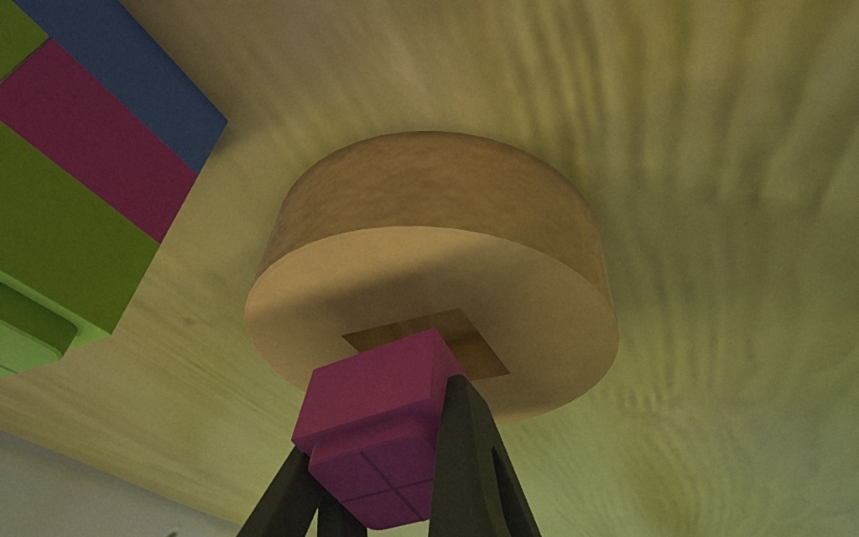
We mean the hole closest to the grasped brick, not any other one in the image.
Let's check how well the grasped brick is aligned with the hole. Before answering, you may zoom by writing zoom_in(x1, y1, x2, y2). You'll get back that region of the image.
zoom_in(190, 127, 600, 537)
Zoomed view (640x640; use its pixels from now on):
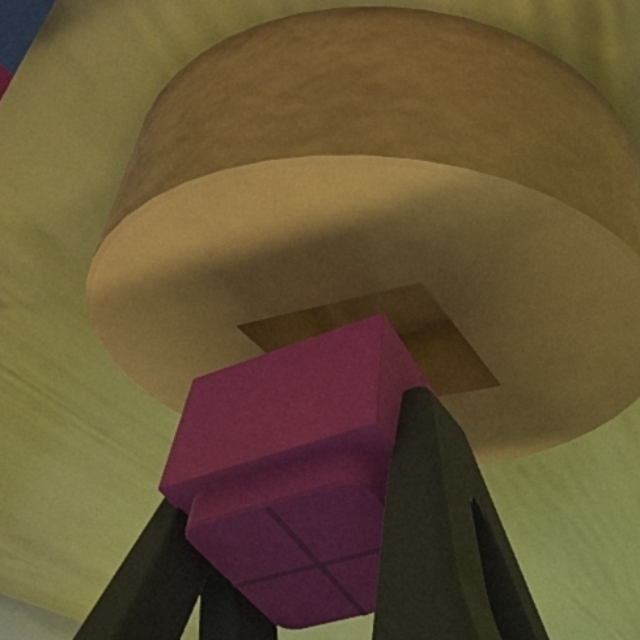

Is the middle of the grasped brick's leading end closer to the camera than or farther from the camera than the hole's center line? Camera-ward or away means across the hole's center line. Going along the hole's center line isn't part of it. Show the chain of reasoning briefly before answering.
Leading end at (336, 417), hole at (373, 356)
Gap along the axis ≈ 12.3 mm
Pushed straight in, it lands at (344, 346)
Its miss has a component of 7.1 px closer to the camera
Scale that way ≈ 3.13 px/mm
Offset = 7.1 / 3.13 = 2.3 mm
Final answer: closer

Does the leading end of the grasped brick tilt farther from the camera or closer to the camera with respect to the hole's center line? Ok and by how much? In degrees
15 degrees farther

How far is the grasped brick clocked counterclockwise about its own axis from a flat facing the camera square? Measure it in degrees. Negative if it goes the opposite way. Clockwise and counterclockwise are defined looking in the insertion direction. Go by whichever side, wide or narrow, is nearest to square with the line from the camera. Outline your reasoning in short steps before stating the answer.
Across its leading end, its midline runs from (248, 444) to (431, 387)
Square to the camera, that would run from (232, 405) to (440, 428)
So it's rolled about 33° counterclockwise
Final answer: 33

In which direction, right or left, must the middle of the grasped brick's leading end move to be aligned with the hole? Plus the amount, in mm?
4.8 mm right

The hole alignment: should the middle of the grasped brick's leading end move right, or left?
right
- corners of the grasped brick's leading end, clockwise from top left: (191, 379), (383, 312), (474, 452), (298, 501)
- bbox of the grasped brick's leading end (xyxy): [191, 312, 474, 501]
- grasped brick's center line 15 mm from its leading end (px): (326, 501)
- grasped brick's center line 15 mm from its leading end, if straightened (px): (325, 515)
